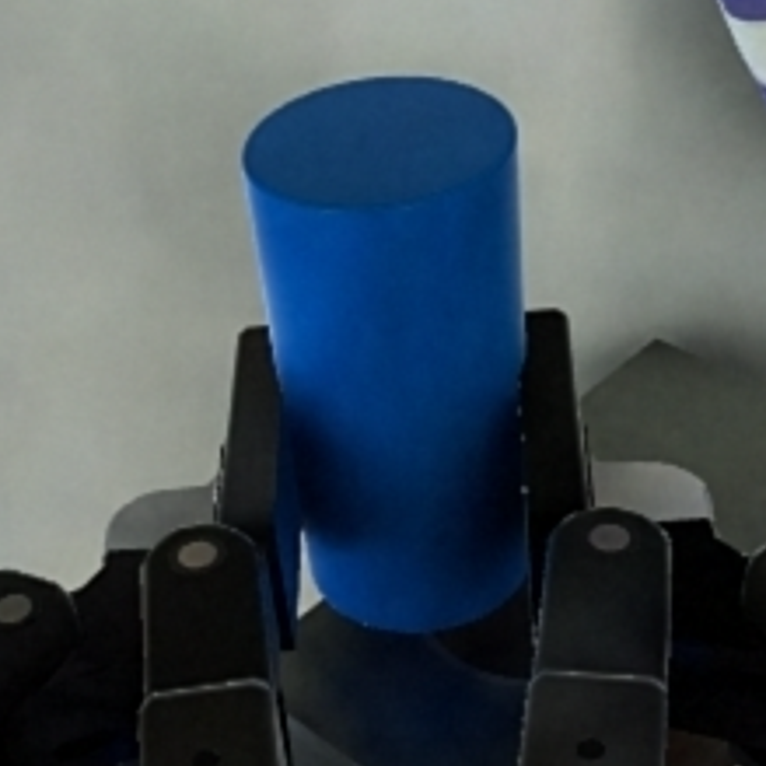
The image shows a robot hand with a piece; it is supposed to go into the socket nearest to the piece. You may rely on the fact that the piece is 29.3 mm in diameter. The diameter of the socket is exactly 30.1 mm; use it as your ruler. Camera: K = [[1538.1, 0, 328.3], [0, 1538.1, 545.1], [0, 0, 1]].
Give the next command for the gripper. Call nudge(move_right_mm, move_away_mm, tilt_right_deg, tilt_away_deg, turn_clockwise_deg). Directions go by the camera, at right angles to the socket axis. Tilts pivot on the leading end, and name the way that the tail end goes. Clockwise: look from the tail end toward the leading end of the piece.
nudge(14.8, 0.8, 1, -1, 0)
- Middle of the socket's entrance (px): (533, 596)
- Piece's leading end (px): (420, 554)
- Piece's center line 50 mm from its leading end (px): (386, 220)
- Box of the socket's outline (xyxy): [422, 521, 647, 679]
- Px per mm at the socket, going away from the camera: 5.3
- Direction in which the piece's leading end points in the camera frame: [0.11, 0.74, 0.67]
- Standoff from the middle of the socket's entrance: 9.6 mm
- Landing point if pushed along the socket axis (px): (424, 605)
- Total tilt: 1°
